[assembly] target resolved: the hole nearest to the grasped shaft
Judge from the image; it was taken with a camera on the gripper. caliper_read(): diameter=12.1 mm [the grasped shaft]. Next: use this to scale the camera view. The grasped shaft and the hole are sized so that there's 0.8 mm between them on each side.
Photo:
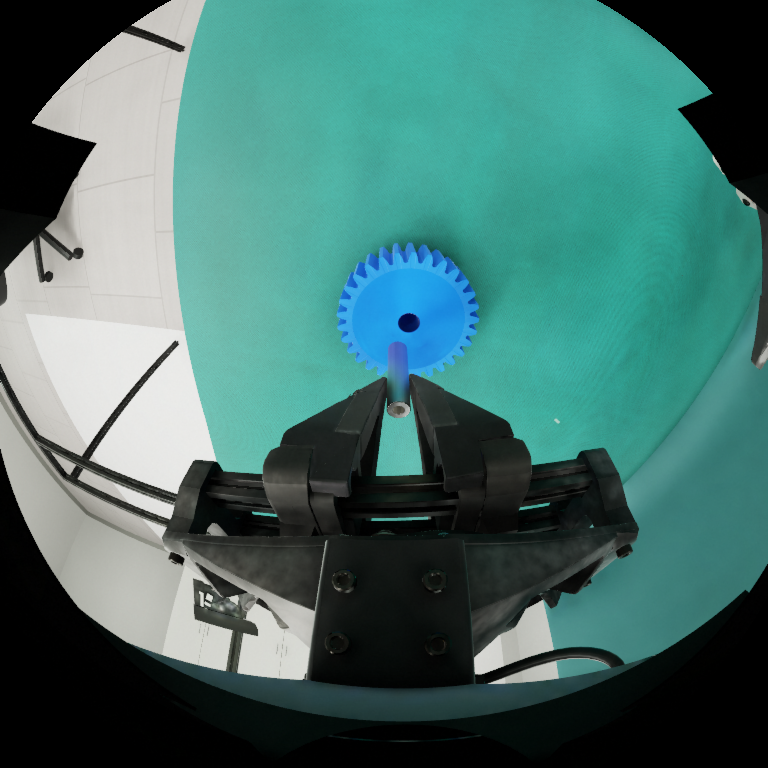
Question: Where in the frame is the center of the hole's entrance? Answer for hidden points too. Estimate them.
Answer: (409, 323)

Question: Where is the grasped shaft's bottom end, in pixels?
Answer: (397, 349)

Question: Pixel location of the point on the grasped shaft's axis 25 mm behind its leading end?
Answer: (398, 374)

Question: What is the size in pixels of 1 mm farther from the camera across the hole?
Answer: 1.3

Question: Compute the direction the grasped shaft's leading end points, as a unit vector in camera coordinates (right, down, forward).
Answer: [0.02, -0.66, 0.75]

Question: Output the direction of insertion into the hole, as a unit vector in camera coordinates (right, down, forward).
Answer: [0.01, -0.62, 0.79]

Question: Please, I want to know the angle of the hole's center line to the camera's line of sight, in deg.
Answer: 27

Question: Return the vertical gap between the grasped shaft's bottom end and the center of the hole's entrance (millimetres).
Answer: 20

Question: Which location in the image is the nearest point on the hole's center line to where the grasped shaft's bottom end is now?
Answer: (411, 337)

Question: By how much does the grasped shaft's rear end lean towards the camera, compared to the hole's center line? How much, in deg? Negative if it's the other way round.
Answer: -3

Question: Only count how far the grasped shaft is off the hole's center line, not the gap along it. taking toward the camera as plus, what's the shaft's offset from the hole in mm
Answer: -8 mm

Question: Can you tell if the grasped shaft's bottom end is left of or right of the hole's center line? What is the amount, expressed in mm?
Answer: 9 mm left

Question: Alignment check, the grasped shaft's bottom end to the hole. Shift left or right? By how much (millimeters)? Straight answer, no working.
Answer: 9 mm right

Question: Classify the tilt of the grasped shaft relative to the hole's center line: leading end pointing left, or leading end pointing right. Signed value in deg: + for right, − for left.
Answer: 1
